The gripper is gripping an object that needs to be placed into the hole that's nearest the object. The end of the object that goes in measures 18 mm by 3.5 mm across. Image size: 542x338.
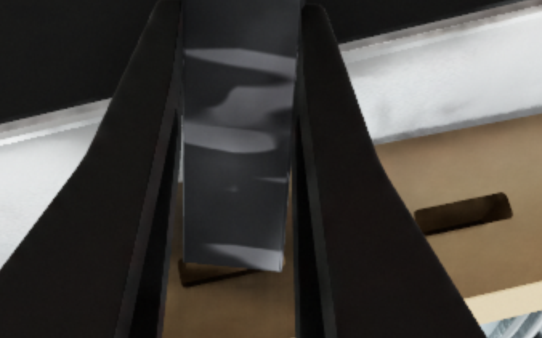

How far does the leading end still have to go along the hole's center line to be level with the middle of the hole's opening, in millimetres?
9.2 mm

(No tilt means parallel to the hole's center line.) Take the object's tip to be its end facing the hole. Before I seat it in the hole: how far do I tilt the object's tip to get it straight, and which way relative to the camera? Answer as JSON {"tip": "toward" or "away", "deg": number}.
{"tip": "away", "deg": 23}

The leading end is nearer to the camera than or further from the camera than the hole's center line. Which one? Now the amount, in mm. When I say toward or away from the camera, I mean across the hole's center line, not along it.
nearer, 2.5 mm

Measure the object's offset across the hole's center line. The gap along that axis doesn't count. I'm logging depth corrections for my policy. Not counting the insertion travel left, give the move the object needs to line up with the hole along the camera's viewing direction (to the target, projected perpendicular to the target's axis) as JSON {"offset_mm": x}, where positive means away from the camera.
{"offset_mm": 2.5}

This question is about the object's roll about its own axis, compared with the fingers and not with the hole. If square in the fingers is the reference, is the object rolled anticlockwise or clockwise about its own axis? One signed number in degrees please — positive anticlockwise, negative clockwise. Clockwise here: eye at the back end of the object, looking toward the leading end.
-6

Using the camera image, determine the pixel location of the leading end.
[233, 261]

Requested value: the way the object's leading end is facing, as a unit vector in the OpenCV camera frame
[-0.09, 0.77, 0.63]

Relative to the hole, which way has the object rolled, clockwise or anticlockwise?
clockwise

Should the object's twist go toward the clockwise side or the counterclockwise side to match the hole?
counterclockwise

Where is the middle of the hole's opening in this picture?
[231, 263]

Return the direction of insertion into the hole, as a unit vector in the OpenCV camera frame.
[-0.11, 0.45, 0.89]

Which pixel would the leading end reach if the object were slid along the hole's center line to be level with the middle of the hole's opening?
[232, 275]

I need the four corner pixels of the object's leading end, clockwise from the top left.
[185, 249], [283, 259], [281, 274], [182, 264]
